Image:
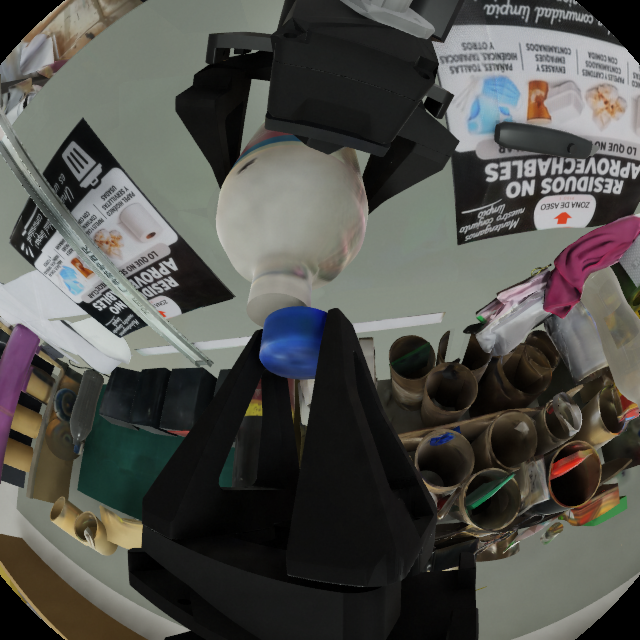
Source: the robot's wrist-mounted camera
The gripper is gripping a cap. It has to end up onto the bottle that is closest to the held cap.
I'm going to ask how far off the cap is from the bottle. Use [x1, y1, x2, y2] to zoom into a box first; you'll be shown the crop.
[220, 260, 420, 460]
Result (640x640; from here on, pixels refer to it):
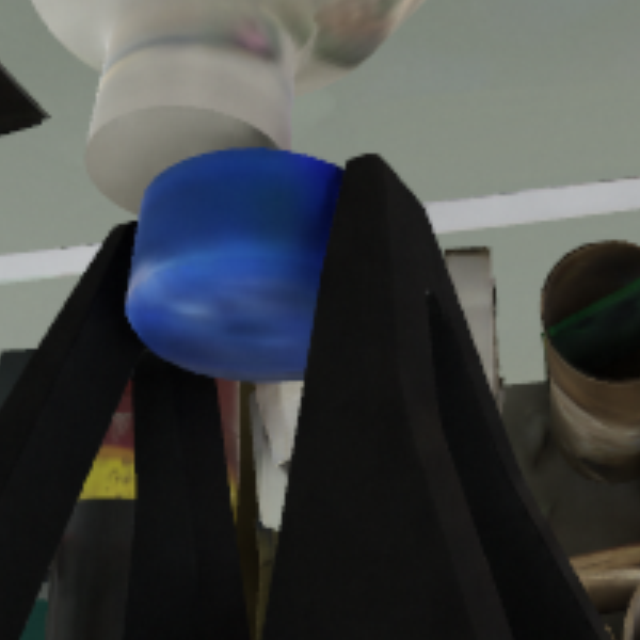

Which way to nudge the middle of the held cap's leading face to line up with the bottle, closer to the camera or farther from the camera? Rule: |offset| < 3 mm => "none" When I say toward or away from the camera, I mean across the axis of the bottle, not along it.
none

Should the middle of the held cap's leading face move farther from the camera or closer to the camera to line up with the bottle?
Closer
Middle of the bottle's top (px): (186, 172)
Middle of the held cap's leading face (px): (261, 220)
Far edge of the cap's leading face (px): (253, 277)
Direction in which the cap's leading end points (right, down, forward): [0.02, -0.83, 0.55]
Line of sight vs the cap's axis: 58 degrees
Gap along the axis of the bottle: 4.4 mm
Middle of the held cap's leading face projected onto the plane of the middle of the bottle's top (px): (263, 189)
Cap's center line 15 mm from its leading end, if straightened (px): (255, 337)
